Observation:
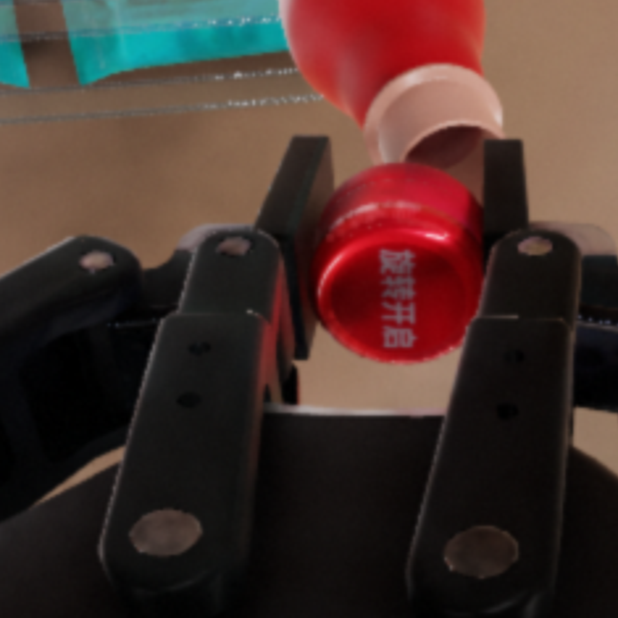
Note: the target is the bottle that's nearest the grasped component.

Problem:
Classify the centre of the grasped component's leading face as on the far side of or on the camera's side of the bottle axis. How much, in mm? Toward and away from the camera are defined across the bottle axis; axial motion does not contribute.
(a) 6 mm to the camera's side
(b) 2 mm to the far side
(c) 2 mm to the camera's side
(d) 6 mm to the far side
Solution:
a
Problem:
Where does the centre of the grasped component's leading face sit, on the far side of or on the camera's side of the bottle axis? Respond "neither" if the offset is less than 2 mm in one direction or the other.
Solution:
camera's side
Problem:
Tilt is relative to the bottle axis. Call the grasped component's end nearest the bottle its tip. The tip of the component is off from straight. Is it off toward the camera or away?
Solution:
away
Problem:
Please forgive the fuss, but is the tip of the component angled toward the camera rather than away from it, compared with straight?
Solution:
No
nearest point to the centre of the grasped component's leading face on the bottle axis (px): (482, 235)
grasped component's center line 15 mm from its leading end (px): (399, 284)
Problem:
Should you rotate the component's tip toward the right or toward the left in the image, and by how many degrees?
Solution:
Toward the left, 11°
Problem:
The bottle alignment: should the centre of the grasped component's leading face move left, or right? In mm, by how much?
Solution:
right, 12 mm
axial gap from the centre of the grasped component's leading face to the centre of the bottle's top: 19 mm
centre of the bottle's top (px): (455, 175)
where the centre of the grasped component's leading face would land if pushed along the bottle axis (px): (383, 174)
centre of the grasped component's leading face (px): (403, 235)
